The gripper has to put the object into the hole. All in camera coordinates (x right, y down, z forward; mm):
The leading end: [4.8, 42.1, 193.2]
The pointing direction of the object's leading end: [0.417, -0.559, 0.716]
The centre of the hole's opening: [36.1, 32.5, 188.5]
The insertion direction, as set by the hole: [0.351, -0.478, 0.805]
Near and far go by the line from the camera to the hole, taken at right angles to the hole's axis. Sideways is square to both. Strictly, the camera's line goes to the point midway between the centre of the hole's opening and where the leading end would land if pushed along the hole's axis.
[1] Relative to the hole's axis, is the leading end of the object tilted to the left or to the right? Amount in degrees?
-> right, 2.6°
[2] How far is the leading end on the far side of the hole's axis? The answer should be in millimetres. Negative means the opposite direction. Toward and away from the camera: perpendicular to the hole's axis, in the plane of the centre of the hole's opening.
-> +17.2
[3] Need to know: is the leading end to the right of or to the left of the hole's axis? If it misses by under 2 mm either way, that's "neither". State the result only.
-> left
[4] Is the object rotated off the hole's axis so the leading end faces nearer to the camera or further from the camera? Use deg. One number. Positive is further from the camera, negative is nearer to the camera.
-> -7.5
